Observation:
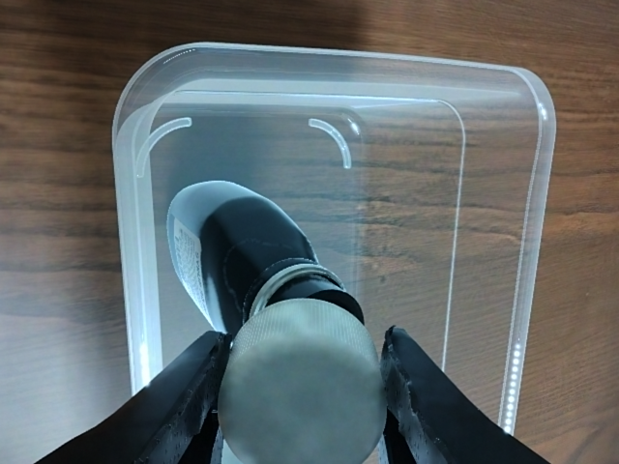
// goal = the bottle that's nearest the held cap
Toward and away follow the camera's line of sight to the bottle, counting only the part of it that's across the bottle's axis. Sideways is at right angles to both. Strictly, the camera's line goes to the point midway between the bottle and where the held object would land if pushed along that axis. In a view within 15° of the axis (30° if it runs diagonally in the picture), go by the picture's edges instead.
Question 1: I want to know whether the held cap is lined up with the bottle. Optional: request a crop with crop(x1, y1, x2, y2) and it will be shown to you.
crop(100, 134, 430, 464)
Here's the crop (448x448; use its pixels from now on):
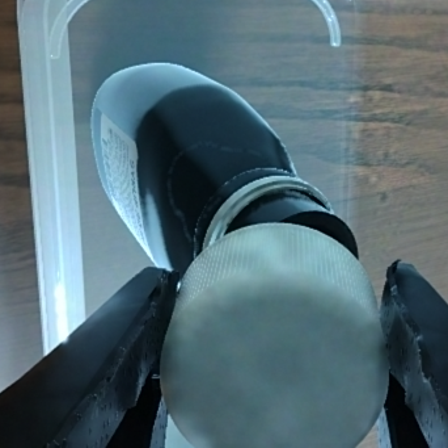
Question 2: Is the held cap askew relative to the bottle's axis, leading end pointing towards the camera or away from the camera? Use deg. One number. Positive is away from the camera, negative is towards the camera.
+20
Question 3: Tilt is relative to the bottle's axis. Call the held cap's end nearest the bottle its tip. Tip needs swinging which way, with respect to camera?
Toward the camera.
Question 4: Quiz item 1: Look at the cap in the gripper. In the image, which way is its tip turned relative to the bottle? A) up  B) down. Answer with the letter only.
A
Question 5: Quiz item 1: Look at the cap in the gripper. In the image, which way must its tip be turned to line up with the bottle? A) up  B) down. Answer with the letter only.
B
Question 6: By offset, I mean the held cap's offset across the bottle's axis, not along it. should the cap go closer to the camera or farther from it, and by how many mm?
farther from the camera, 13 mm
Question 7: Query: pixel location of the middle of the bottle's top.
(304, 275)
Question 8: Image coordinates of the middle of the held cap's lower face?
(276, 317)
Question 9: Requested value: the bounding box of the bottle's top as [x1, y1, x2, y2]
[242, 211, 360, 336]
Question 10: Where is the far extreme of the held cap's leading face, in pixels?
(335, 389)
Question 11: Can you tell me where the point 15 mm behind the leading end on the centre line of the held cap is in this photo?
(274, 379)
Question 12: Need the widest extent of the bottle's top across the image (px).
134 px
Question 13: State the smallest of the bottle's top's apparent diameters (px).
103 px
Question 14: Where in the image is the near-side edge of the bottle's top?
(265, 235)
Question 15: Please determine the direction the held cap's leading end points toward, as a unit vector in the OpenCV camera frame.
[0.00, -0.23, 0.97]
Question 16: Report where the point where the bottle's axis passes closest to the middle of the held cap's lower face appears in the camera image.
(359, 323)
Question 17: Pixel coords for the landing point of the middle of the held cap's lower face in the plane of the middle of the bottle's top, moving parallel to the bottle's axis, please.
(229, 267)
